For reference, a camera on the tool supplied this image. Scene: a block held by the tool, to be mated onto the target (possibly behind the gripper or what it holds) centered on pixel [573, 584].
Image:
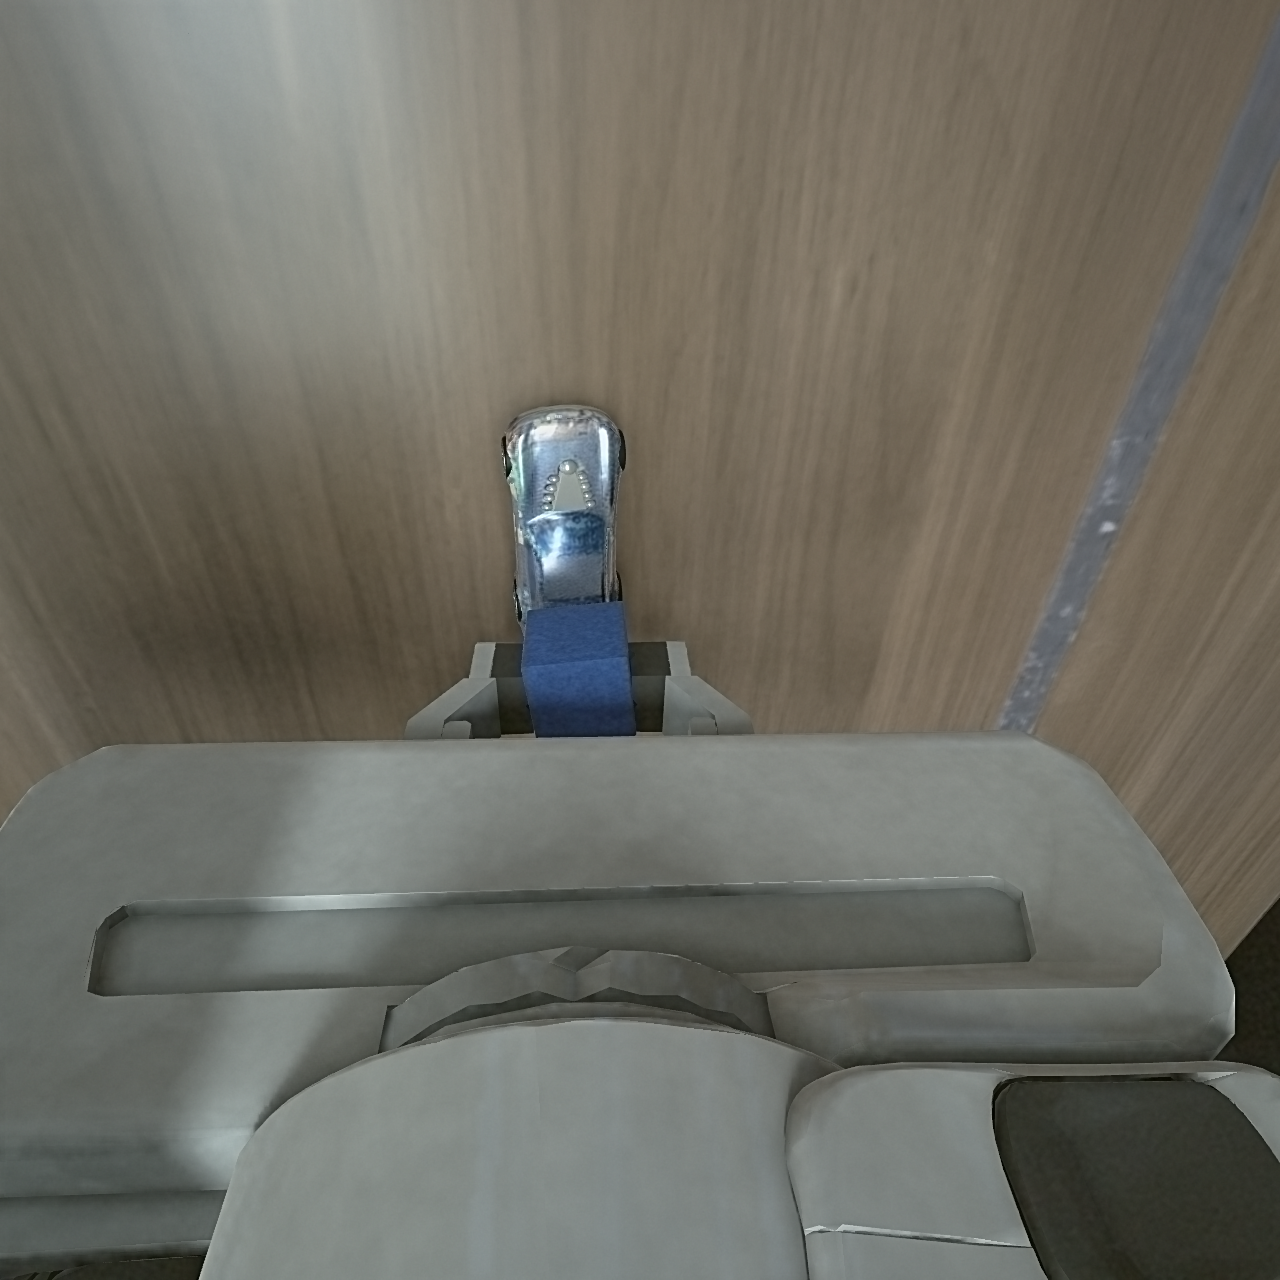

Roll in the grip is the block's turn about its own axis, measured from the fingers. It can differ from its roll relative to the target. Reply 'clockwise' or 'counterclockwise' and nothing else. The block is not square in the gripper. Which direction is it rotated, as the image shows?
counterclockwise

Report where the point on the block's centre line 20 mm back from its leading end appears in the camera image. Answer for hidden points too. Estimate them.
[580, 691]

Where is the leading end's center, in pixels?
[581, 643]

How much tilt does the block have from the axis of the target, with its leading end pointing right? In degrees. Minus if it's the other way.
9

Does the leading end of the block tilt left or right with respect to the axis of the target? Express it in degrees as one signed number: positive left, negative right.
-9

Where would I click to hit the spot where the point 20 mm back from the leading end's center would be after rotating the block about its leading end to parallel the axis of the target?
[594, 691]

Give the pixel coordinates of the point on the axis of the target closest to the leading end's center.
[588, 636]

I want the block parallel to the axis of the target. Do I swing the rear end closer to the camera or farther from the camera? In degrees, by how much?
farther, 3°

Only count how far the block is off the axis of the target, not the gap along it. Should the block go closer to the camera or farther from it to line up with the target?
Closer

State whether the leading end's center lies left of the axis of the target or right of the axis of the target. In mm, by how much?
left, 2 mm

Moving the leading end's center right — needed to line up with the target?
yes

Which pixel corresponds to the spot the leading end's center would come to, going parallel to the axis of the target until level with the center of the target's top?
[566, 590]

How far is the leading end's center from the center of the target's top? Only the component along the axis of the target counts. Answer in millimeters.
26 mm

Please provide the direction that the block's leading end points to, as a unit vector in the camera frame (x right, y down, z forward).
[-0.06, -0.58, 0.81]

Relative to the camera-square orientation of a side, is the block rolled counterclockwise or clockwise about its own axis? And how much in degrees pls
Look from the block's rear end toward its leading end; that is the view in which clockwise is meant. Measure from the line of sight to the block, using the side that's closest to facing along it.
counterclockwise, 7°
